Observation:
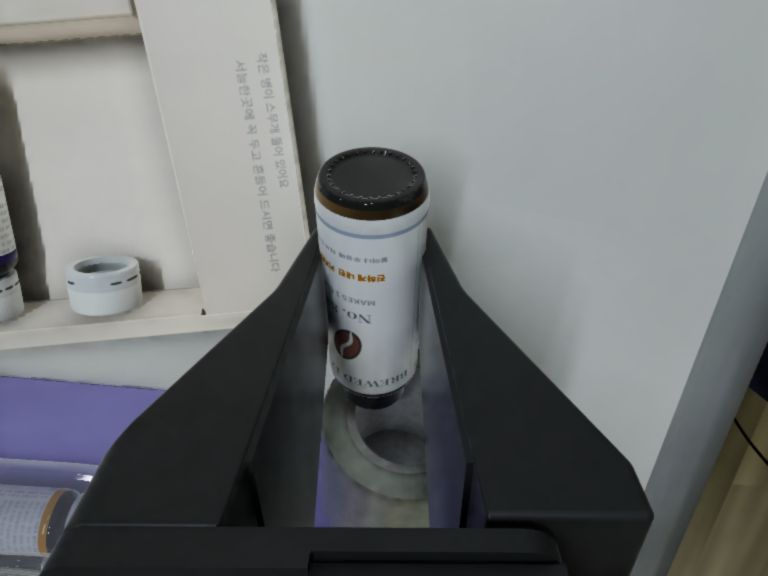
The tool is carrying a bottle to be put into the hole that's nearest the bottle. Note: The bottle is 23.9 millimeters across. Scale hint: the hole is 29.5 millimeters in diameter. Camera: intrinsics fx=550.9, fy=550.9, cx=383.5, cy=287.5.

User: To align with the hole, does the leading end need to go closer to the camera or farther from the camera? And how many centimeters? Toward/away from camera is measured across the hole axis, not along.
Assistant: 0.49 cm closer
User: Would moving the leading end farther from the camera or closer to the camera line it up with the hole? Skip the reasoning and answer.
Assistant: Closer
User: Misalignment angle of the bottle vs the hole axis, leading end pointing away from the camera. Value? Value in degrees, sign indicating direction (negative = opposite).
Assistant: -5.3
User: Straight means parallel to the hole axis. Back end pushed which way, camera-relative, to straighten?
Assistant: Toward the camera.
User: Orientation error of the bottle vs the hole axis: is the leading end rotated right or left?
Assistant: Right
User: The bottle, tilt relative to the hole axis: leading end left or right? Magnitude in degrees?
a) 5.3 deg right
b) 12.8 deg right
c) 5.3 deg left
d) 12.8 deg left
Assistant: a
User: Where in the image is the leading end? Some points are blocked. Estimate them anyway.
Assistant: (373, 383)
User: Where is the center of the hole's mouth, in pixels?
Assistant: (406, 415)
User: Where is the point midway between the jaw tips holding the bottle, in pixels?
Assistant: (376, 249)
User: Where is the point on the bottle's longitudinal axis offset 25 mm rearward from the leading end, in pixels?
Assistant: (373, 324)
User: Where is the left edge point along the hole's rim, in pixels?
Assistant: (356, 405)
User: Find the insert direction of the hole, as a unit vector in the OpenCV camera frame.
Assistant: [-0.08, 0.65, 0.76]
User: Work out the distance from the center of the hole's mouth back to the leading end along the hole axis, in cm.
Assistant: 0.60
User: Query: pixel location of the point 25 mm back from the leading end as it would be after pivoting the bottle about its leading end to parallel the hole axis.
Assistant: (380, 333)
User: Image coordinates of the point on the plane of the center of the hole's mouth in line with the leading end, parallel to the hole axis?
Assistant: (372, 394)
